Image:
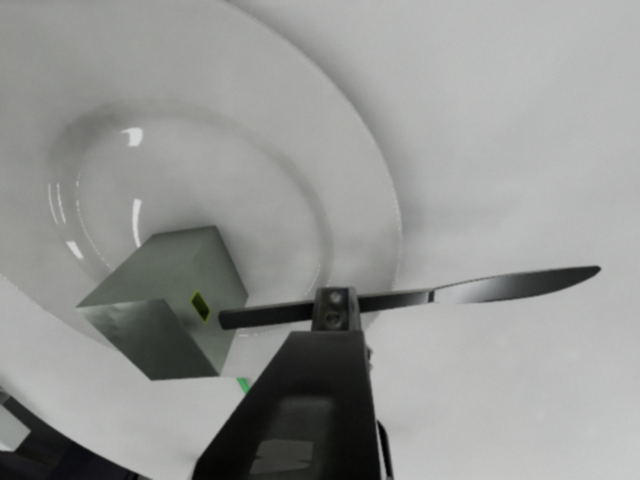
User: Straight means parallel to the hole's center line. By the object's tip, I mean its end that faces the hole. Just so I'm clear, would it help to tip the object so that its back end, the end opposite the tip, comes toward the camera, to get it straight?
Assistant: Yes
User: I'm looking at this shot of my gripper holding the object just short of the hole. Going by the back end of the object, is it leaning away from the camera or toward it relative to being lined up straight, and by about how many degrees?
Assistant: Away from the camera, 7°
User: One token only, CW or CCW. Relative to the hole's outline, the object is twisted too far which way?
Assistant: CW
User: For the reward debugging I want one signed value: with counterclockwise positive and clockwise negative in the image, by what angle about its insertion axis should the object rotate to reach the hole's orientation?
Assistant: 10°
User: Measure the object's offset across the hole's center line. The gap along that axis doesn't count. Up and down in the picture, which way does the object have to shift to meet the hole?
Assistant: Up
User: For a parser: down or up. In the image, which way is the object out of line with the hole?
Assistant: down
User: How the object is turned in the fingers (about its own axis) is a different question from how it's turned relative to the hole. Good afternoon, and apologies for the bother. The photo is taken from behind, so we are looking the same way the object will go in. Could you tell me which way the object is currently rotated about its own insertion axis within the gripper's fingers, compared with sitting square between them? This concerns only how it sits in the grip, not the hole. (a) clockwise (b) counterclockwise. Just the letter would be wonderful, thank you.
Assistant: a
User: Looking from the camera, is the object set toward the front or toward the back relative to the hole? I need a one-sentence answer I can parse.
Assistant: It is set toward the back.
